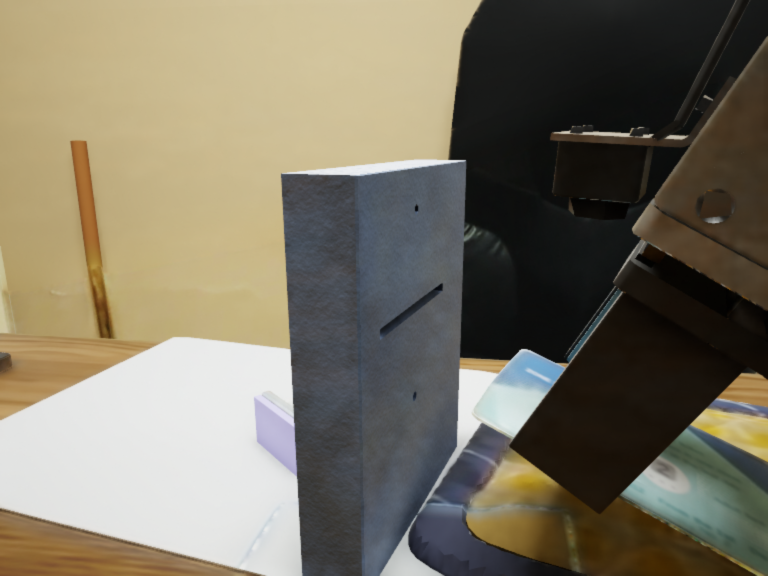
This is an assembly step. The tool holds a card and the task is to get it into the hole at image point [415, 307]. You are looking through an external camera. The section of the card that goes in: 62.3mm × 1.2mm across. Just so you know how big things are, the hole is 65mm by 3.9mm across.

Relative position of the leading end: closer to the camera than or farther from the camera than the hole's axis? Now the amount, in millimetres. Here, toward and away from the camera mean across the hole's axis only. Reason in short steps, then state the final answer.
Leading end at [496, 375], hole at [415, 307]
Gap along the axis ≈ 31.8 mm
Pushed straight in, it lands at [415, 362]
Its miss has a component of 7.2 px farther from the camera
Scale that way ≈ 0.87 px/mm
Offset = 7.2 / 0.87 = 8.3 mm
Final answer: Farther, 8.3 mm
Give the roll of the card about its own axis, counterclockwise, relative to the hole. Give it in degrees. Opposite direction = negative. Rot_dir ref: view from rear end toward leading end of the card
2
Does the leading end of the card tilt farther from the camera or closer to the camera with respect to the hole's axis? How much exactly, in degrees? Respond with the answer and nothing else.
Closer, 2 deg
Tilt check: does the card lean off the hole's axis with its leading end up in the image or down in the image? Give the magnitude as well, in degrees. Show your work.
Leading end at [496, 375]
50 mm back along its center line: [634, 445]
If it were straight, that would be at [647, 400]
The difference has a component of 47.5 px down in the image
At about 3.06 px/mm, that's 47.5 / 3.06 = 15.5 mm
Its rear end leans asin(15.5 / 50) = 18° that way, so its leading end points up in the image
Final answer: Up, 18 deg
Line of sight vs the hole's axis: 70 deg
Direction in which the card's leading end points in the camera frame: [-0.84, -0.41, 0.36]
